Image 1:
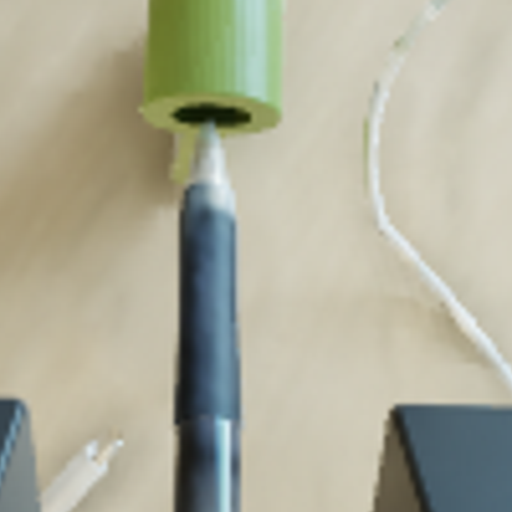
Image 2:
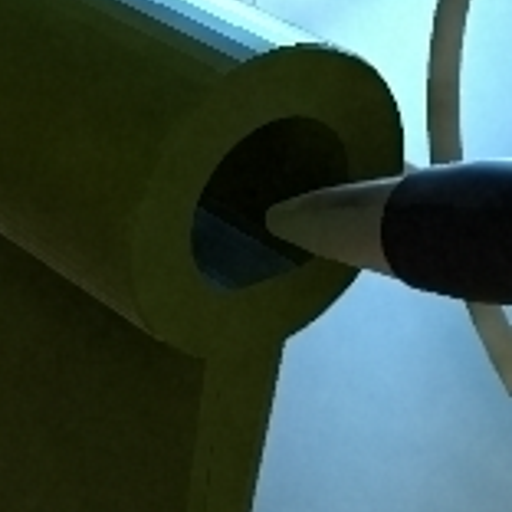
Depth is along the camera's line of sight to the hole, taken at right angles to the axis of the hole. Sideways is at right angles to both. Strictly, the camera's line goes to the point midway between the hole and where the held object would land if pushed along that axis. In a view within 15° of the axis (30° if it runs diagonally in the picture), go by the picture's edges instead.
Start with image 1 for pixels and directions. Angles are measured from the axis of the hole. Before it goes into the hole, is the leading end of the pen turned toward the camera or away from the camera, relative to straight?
away
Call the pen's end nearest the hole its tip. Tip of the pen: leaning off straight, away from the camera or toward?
Away
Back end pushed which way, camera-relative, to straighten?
Away from the camera.
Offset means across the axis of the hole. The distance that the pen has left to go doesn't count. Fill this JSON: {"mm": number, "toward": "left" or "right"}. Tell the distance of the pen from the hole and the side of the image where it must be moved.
{"mm": 1, "toward": "right"}
